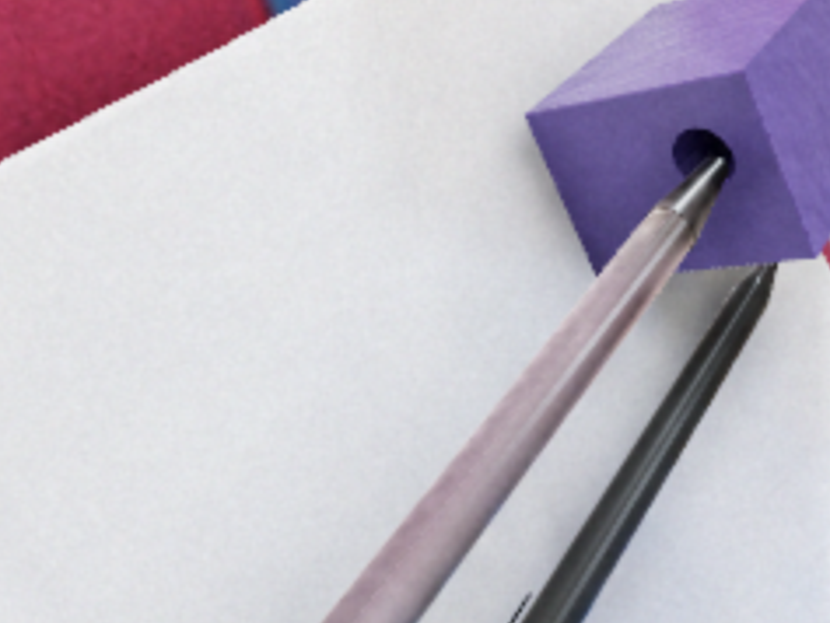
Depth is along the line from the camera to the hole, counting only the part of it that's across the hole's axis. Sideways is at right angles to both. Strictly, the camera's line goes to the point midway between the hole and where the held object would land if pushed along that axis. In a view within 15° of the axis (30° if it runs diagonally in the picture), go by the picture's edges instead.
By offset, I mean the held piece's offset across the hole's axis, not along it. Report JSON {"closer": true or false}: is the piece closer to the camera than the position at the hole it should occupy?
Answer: {"closer": true}
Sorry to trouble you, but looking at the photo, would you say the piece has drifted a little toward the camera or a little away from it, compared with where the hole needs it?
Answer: toward
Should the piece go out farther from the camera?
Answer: Yes
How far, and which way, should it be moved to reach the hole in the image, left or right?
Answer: 2.6 mm left
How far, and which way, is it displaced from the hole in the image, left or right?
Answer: 2.6 mm right
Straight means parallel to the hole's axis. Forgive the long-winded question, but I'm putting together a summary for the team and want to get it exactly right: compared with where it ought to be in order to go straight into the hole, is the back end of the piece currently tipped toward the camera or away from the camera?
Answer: Away
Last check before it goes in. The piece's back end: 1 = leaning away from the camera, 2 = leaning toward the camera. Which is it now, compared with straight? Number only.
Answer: 1
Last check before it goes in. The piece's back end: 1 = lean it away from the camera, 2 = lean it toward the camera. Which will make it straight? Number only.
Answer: 2
